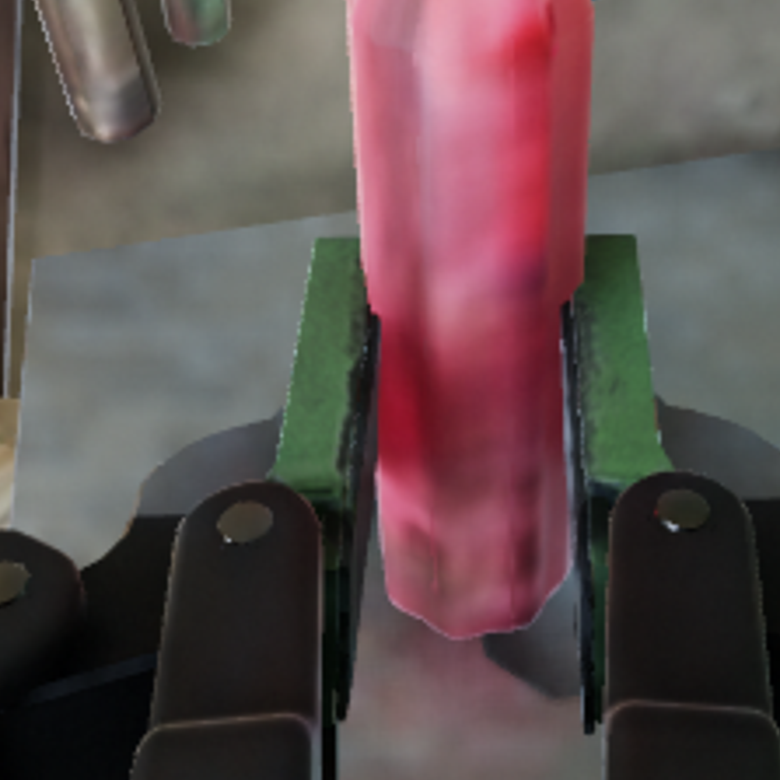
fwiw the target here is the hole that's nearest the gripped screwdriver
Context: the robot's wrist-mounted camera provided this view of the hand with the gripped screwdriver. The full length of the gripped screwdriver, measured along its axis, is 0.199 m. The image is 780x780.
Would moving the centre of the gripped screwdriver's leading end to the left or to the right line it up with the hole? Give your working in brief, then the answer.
Leading end at (475, 567), hole at (570, 601)
Gap along the axis ≈ 7.8 mm
Pushed straight in, it lands at (477, 600)
Its miss has a component of 92.7 px to the left
Scale that way ≈ 7.87 px/mm
Offset = 92.7 / 7.87 = 11.8 mm
Answer: Right

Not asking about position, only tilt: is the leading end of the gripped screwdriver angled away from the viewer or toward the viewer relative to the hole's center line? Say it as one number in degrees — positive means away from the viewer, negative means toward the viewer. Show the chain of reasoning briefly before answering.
If it were straight, the gripped screwdriver would be seen about 30° from end-on
It's seen about 39° from end-on
Its back end leans 39 - 30 = 9° away from the viewer, so its leading end points toward the viewer
Answer: -9

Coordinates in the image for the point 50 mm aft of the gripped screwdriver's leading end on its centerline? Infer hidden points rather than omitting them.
(467, 250)

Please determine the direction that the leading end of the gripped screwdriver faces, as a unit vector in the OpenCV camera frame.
[0.01, 0.86, 0.51]

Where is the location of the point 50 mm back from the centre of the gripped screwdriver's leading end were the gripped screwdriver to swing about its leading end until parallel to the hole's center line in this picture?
(462, 300)
